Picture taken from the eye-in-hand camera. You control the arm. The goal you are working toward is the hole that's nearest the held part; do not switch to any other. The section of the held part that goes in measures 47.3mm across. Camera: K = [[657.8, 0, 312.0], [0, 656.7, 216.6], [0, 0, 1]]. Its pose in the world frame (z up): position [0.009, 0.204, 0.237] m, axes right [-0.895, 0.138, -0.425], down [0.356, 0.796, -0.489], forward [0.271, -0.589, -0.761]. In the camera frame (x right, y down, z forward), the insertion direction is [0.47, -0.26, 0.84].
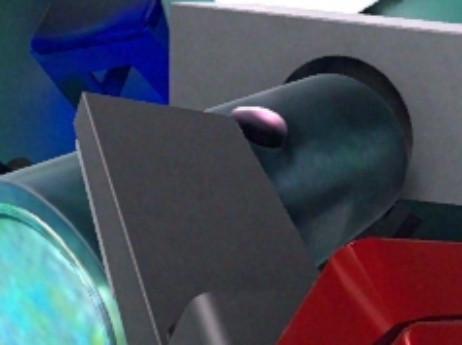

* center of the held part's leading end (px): (337, 151)
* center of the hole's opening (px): (337, 136)
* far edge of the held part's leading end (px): (279, 173)
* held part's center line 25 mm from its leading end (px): (293, 174)
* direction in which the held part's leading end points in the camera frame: [0.50, -0.33, 0.80]
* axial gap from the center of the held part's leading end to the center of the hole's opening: 4 mm
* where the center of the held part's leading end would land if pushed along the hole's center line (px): (342, 149)
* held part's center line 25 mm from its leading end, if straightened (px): (297, 168)
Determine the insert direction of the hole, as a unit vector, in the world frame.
[-0.28, -0.64, -0.71]
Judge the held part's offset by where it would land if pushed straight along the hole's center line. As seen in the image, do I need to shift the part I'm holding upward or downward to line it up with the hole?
upward
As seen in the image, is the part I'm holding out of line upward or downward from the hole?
downward
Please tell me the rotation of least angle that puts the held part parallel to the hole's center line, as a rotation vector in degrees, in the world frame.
[3, -4, 2]
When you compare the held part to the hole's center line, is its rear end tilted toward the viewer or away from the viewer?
away
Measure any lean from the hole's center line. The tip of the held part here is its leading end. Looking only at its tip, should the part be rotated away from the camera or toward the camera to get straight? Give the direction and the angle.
Away from the camera, 4°
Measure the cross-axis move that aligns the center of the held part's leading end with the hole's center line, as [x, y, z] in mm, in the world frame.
[-0.2, -3.1, 2.9]
